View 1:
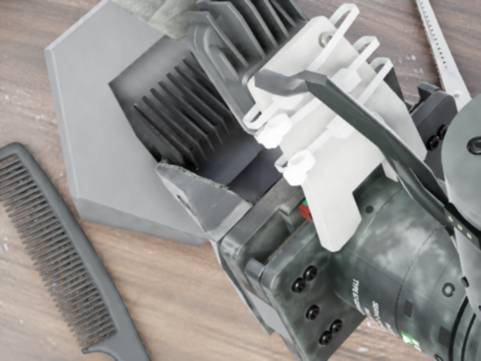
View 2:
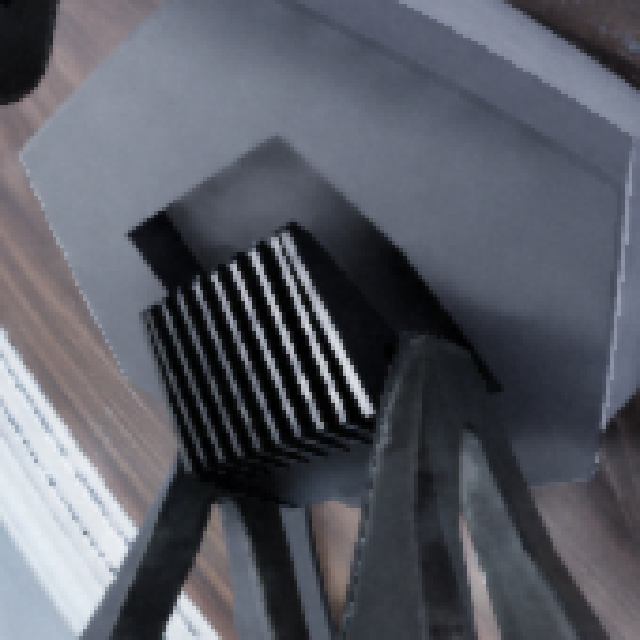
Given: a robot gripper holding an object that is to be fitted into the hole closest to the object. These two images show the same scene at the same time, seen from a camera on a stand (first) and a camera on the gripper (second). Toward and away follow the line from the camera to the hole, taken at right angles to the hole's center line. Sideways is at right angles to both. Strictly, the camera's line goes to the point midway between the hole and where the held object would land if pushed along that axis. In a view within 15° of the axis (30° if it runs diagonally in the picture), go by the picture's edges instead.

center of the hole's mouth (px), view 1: (187, 101)
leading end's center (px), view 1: (200, 124)
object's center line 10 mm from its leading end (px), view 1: (209, 124)
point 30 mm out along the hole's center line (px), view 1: (211, 105)
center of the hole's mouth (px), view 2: (296, 311)
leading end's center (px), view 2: (308, 373)
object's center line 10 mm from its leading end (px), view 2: (287, 410)
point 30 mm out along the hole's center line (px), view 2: (216, 437)
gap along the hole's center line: 5 mm
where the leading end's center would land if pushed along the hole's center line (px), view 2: (319, 354)
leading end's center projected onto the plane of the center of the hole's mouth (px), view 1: (197, 123)
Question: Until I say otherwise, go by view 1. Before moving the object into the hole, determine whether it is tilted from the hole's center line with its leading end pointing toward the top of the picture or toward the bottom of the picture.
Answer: down
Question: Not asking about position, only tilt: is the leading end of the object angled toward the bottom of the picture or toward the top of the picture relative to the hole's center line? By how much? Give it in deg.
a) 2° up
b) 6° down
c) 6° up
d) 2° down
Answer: b
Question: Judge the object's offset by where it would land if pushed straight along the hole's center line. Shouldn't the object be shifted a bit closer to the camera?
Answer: Yes
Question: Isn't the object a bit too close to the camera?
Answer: No
